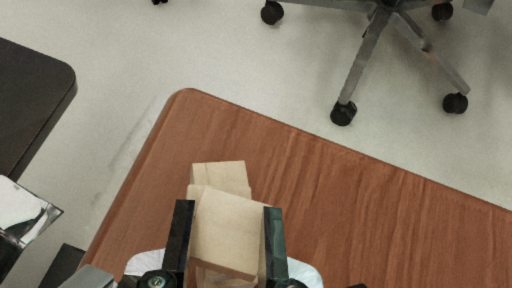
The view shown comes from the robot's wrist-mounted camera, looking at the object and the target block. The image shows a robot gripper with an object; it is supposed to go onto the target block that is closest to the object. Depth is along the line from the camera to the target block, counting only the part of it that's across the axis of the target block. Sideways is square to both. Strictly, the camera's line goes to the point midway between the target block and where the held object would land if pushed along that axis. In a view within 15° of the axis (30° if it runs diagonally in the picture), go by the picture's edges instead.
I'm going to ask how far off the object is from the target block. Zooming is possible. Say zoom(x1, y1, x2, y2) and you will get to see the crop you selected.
zoom(160, 118, 330, 288)
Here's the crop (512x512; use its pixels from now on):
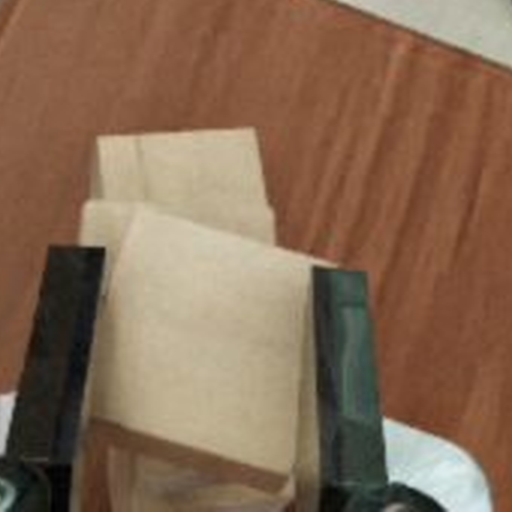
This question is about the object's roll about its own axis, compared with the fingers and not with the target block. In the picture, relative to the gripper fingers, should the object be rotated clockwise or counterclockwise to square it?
It should be rotated counterclockwise.
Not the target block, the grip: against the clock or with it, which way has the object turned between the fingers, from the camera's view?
with
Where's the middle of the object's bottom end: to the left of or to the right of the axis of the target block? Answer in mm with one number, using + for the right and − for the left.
6.9
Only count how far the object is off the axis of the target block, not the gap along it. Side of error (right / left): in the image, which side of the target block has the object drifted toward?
Right
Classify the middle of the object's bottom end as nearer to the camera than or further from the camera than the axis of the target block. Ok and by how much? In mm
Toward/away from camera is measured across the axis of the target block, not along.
Nearer, 9.4 mm
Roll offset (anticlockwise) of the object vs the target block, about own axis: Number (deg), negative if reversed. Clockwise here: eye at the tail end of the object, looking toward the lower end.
-17.3
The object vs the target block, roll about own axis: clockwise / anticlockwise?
Clockwise
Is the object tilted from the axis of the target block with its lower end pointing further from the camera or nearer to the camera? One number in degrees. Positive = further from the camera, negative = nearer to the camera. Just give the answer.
3.4
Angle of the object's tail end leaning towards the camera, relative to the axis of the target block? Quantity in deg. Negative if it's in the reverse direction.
3.4
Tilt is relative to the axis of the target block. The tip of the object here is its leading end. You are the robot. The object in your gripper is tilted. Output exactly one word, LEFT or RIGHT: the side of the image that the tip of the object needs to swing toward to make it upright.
LEFT
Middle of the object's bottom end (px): x=203, y=363
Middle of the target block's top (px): x=181, y=296
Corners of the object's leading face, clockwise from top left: x=133, y=239, x=331, y=297, x=279, y=497, x=67, y=435
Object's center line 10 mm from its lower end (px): x=208, y=343
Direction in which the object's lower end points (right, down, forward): [-0.11, 0.46, 0.88]
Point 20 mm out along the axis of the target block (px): x=202, y=246
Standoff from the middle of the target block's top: 4.7 mm
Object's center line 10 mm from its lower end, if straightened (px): x=215, y=342
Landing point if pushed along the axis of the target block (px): x=199, y=373
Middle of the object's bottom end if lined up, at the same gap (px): x=186, y=285
